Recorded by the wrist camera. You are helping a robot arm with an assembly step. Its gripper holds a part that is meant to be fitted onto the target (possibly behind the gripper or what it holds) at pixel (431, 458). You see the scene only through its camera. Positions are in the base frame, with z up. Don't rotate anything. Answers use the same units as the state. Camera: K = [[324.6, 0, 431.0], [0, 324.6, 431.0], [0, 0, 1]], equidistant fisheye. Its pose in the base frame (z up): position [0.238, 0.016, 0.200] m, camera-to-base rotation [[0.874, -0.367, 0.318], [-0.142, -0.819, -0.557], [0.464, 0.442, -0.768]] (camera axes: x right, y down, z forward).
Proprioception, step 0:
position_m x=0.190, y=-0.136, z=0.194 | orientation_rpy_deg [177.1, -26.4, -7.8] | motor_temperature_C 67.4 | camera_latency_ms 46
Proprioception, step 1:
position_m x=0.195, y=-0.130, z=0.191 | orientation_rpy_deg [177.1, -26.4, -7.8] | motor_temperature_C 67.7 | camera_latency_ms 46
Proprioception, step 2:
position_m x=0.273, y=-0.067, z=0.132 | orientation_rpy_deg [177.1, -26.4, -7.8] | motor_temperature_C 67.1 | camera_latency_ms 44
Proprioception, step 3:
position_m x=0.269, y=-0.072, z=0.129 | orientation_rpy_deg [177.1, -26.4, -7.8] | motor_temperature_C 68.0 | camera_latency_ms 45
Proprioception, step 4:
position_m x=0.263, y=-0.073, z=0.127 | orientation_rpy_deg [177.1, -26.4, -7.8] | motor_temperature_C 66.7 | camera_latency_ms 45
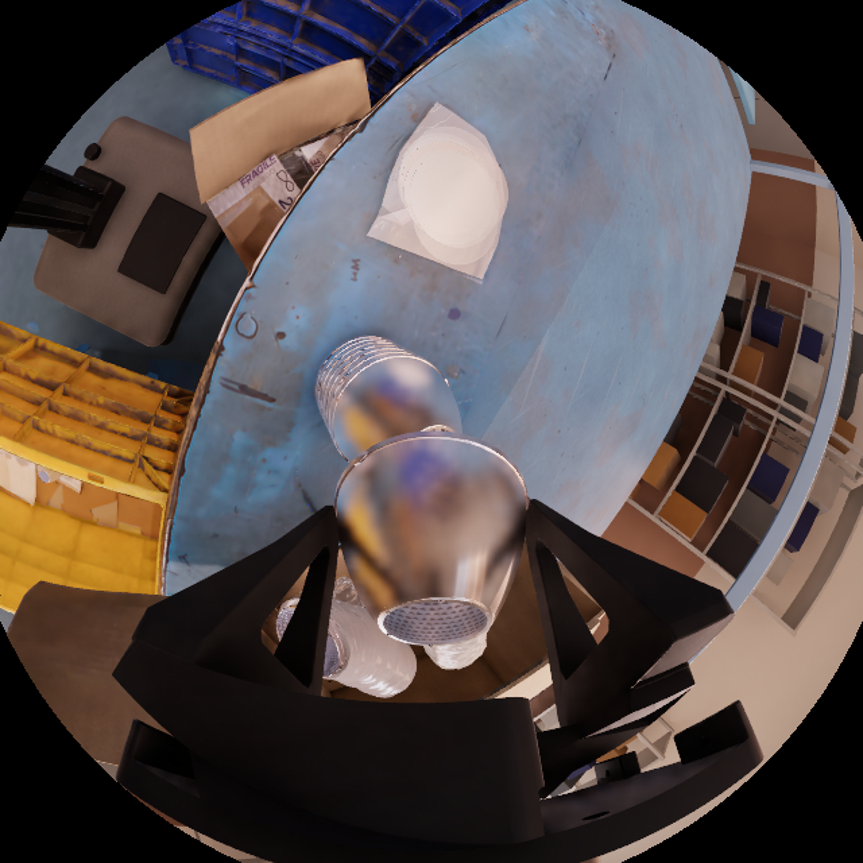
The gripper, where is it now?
x=0.263, y=-0.073, z=0.127
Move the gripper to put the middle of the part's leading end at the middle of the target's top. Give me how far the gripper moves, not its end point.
x=0.015, y=0.001, z=-0.028
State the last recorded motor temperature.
66.7 C
